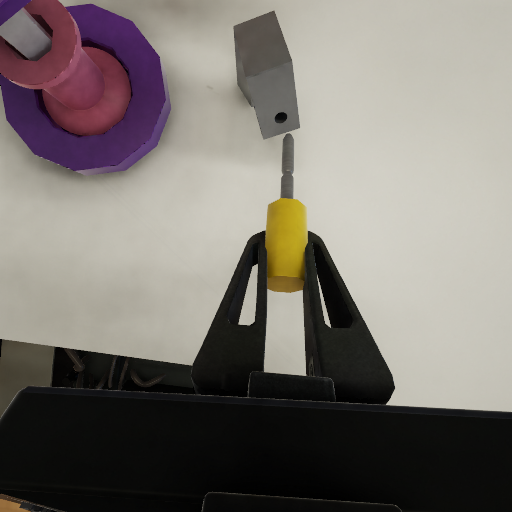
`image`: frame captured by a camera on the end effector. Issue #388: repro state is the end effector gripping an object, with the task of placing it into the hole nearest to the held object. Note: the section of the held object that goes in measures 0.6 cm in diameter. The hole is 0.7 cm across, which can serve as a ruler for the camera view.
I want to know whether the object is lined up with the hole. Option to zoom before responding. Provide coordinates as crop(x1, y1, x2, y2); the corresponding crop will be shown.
crop(260, 110, 360, 210)
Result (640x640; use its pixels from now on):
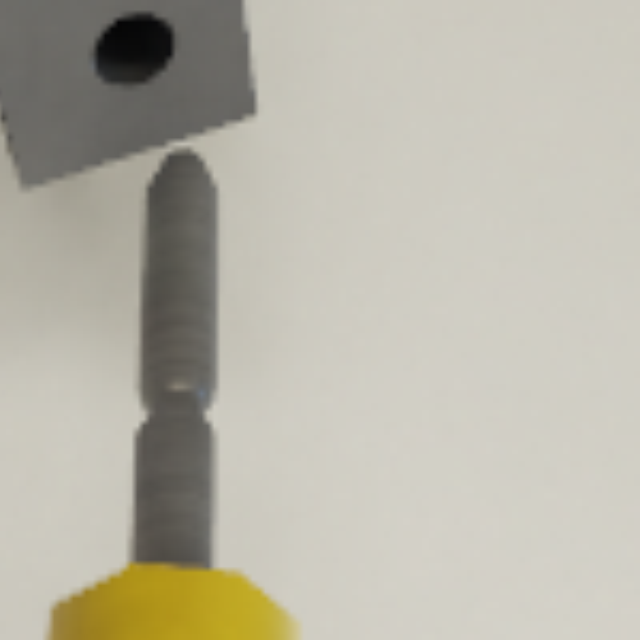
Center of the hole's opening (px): [133, 50]
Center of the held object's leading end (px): [182, 163]
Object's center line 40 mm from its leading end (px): [172, 555]
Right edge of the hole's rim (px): [174, 34]
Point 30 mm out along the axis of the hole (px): [213, 326]
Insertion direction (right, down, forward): [-0.17, -0.90, 0.41]
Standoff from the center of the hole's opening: 11.5 mm
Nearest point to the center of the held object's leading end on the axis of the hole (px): [162, 150]
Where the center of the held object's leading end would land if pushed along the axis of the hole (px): [153, 64]

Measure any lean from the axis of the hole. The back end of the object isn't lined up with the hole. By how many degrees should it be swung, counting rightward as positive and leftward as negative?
+12°

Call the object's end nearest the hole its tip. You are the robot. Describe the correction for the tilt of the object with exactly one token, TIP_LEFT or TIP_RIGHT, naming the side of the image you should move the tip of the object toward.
TIP_LEFT

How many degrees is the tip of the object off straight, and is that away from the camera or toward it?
7°, away from the camera

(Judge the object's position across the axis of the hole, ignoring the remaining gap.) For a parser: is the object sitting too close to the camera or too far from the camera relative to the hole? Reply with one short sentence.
It is too far from the camera.

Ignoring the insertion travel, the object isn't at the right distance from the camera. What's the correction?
Bring it closer to the camera.

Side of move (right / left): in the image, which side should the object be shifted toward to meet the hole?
Left

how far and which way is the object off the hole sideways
1.2 mm right
